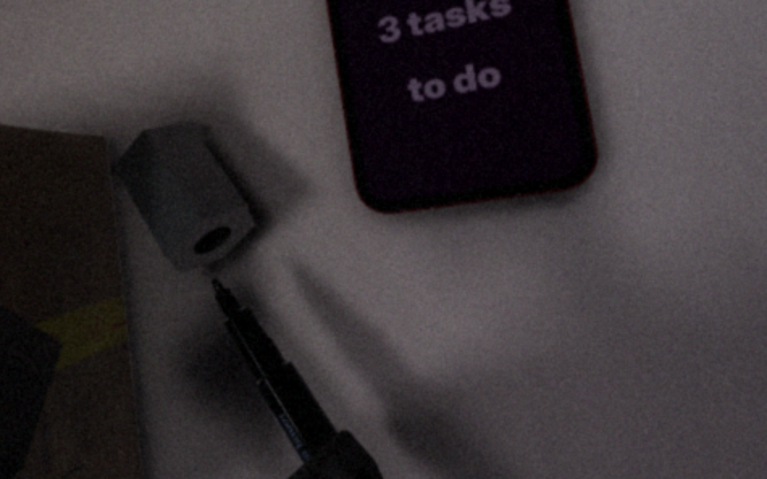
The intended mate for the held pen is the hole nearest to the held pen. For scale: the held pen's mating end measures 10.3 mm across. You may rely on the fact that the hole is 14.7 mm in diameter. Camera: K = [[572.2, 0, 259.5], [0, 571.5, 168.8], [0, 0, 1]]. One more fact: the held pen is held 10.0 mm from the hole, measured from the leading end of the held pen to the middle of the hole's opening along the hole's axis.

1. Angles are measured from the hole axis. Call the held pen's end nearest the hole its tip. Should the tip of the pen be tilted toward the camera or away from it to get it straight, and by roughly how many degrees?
Away from the camera, 8°

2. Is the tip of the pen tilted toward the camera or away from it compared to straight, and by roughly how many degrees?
Toward the camera, 8°

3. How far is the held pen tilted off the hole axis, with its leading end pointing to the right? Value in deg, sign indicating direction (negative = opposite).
-1

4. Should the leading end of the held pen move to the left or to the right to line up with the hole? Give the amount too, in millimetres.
Right, 6.8 mm

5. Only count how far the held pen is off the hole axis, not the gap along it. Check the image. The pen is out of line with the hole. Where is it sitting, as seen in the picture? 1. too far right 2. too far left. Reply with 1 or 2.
2

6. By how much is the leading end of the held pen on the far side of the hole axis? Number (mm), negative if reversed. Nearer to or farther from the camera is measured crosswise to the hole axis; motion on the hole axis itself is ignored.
4.7

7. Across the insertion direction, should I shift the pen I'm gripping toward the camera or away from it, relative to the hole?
I should shift it toward the camera.

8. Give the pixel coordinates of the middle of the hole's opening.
(212, 240)

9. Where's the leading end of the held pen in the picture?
(213, 278)

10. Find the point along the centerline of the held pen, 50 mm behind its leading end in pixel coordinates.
(297, 410)

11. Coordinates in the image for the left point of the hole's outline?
(194, 252)

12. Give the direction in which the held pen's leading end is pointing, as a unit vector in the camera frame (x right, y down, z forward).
[-0.55, -0.76, 0.34]

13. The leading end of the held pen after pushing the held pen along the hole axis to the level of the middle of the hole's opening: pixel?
(199, 256)

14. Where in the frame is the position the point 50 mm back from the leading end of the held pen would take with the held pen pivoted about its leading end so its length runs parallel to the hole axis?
(294, 411)
